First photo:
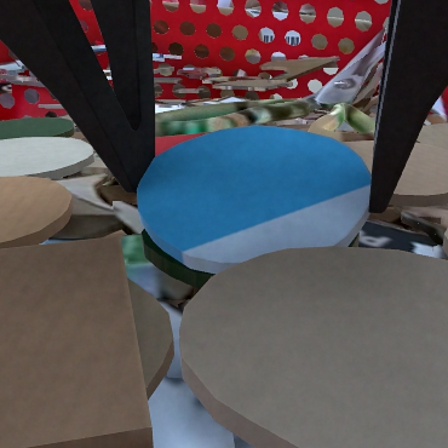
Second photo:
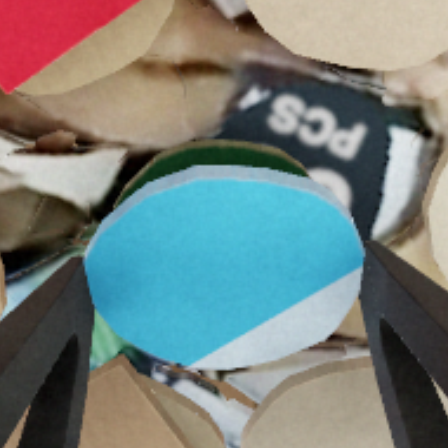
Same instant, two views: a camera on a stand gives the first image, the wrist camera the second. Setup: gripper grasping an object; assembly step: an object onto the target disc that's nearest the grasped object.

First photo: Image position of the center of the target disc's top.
(250, 226)

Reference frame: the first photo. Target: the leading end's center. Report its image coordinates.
(251, 195)

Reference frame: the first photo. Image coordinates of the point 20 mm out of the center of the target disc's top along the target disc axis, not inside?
(251, 148)

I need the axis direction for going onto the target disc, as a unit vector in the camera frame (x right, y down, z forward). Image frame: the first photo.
[0.02, 0.94, 0.35]

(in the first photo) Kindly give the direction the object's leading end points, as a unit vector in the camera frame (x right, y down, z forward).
[0.10, 0.80, 0.59]

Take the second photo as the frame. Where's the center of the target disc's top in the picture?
(223, 254)

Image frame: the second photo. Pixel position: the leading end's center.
(225, 270)

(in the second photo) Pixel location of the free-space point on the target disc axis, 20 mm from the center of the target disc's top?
(227, 307)

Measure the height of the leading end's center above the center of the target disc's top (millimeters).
8 mm

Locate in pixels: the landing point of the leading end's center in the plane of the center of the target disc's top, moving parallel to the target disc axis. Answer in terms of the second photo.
(223, 251)

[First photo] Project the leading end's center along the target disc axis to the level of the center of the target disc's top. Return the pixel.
(251, 225)

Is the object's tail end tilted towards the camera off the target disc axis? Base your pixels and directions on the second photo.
no

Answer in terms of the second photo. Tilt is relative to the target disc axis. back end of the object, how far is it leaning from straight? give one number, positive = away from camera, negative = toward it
+16°

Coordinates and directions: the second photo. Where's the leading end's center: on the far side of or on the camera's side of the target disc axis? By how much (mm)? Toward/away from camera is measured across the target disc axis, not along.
camera's side, 1 mm

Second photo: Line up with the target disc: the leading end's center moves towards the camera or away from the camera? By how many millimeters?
away, 1 mm

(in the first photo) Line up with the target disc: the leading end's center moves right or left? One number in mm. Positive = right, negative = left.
0

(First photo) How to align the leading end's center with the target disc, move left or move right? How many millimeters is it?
0 mm
